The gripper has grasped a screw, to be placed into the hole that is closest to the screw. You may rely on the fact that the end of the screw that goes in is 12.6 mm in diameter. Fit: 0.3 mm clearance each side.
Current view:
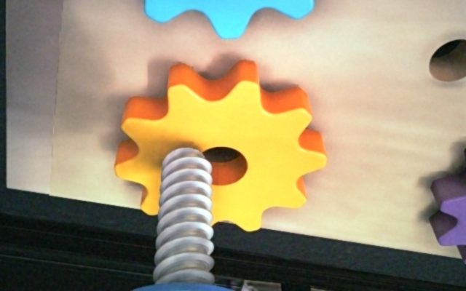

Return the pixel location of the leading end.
(184, 163)
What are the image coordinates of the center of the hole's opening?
(220, 167)
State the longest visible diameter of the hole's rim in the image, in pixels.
53
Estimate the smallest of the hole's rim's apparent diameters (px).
39
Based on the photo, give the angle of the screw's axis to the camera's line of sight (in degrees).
43
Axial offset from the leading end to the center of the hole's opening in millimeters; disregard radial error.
2 mm
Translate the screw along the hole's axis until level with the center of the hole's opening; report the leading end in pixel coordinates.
(184, 158)
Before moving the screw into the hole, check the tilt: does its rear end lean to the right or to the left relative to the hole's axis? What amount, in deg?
1 degree right
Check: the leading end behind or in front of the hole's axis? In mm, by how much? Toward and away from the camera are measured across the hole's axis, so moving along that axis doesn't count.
3 mm in front
